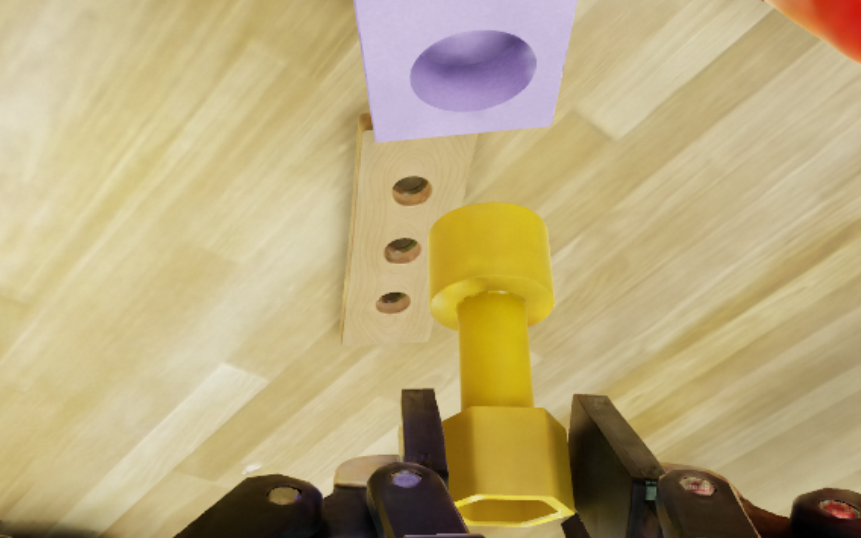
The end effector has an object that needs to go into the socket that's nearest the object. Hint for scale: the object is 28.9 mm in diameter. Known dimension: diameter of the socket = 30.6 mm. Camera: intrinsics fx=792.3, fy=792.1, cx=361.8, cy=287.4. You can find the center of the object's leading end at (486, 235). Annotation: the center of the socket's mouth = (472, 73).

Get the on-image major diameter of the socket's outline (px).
128 px
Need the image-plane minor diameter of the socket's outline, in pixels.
79 px
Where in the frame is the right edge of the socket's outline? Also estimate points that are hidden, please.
(537, 63)
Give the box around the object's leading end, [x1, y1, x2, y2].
[427, 200, 547, 266]
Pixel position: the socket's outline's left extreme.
(409, 84)
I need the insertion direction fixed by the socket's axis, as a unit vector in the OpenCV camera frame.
[-0.04, -0.92, 0.39]
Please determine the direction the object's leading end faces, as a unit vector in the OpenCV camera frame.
[0.03, -0.87, 0.49]
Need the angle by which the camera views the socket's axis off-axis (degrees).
53 degrees
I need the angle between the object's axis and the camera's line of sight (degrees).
57 degrees
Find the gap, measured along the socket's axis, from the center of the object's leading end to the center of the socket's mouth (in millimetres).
35.6 mm
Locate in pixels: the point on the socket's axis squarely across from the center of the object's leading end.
(488, 204)
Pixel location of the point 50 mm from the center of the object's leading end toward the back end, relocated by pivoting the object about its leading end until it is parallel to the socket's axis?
(511, 442)
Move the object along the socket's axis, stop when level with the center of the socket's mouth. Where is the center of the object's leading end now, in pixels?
(472, 112)
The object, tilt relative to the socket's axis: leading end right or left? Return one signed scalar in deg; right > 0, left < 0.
3
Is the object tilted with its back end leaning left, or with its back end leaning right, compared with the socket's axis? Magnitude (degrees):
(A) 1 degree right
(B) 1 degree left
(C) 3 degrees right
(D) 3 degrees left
D
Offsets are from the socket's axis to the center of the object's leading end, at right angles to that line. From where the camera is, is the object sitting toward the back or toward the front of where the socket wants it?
back
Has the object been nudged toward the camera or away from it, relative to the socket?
Away from it
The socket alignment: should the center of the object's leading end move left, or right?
Right
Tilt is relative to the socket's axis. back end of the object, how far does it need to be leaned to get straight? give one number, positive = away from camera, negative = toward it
+7°
